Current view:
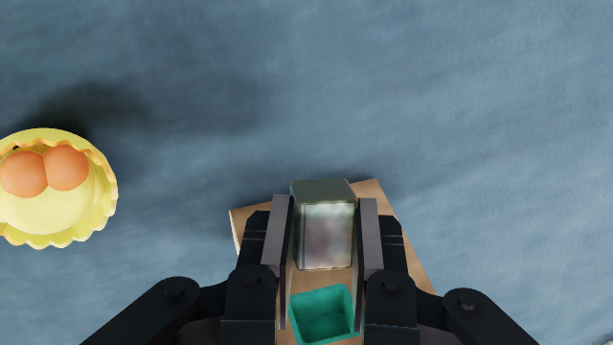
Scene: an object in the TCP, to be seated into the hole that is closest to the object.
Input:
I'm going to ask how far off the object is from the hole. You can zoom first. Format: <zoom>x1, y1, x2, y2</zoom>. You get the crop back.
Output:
<zoom>200, 115, 430, 345</zoom>
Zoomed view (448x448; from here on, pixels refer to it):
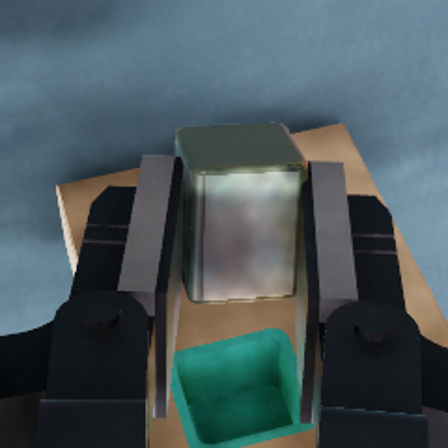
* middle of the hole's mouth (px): [240, 389]
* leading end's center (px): [235, 276]
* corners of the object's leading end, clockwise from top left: [171, 254], [278, 247], [304, 300], [189, 308]
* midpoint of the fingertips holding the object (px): [240, 233]
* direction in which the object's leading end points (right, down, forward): [-0.02, 0.93, 0.36]
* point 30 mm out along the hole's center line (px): [233, 272]
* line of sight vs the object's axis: 62.0°
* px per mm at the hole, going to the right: 5.8
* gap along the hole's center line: 28.5 mm
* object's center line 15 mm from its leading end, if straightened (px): [232, 210]
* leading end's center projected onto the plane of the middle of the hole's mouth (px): [241, 387]

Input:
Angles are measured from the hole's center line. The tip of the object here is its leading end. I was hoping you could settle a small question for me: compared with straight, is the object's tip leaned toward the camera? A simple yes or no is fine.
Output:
Yes

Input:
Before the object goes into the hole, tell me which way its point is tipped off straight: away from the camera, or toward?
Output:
Toward

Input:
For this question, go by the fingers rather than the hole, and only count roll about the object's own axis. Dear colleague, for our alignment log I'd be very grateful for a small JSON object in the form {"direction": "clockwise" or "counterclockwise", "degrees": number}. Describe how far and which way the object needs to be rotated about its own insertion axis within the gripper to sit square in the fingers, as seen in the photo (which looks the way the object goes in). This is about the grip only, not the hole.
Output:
{"direction": "clockwise", "degrees": 12.2}

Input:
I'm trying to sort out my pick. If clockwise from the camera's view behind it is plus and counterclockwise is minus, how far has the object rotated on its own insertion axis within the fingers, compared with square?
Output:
-12.2°

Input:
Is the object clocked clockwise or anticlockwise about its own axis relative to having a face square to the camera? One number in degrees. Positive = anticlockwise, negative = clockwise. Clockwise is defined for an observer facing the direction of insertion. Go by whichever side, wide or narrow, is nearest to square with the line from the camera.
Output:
+11.9

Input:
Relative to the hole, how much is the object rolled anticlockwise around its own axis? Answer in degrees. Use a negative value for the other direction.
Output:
-4.8

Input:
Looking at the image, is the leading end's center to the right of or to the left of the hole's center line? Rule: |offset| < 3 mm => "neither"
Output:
neither

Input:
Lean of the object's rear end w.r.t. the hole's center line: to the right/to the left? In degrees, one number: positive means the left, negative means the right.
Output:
-4.4

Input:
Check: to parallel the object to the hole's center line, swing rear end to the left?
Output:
yes
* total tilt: 20.5°
